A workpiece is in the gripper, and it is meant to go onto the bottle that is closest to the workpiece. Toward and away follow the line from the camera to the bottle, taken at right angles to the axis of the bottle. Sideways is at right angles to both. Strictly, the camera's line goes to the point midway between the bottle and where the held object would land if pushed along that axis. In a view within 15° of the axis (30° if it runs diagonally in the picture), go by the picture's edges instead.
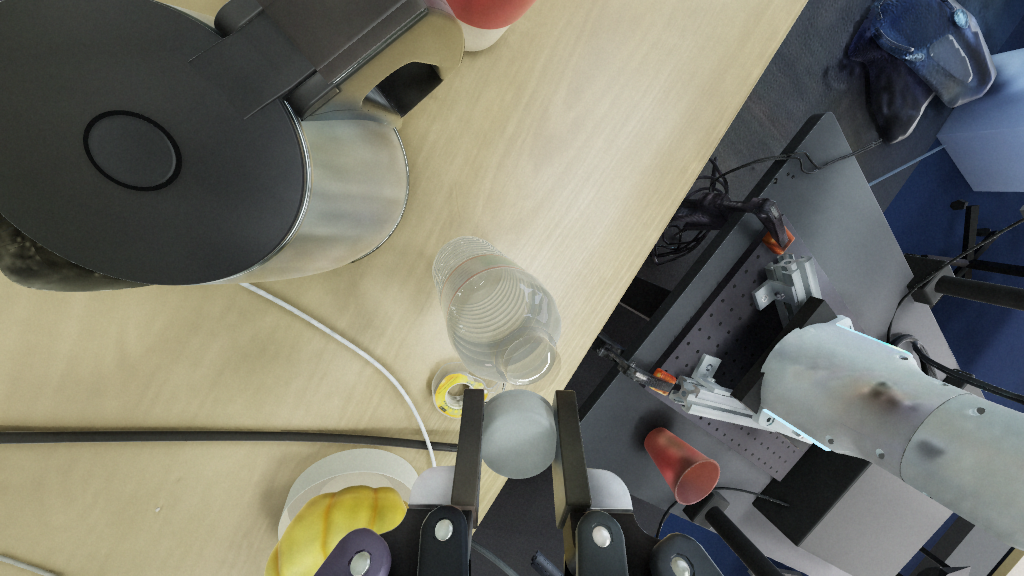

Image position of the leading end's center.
(517, 424)
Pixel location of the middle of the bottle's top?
(529, 360)
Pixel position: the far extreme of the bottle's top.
(540, 380)
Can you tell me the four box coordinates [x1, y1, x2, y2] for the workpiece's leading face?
[477, 388, 557, 457]
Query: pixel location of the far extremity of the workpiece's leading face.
(533, 454)
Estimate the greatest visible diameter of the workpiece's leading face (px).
79
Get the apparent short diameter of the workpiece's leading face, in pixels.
68
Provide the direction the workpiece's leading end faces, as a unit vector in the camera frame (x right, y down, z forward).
[-0.01, -0.25, 0.97]
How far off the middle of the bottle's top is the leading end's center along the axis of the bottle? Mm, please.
29.5 mm
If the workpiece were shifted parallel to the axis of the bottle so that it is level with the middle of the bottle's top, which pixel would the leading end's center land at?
(498, 381)
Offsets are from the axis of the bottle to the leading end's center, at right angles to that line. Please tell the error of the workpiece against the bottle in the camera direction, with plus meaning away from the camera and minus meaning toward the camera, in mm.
+0.8 mm
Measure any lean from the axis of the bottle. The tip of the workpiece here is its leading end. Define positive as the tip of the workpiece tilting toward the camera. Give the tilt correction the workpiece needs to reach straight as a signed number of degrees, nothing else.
9
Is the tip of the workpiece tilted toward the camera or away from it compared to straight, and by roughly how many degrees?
Away from the camera, 9°
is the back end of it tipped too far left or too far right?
left
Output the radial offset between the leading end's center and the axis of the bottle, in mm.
16.8
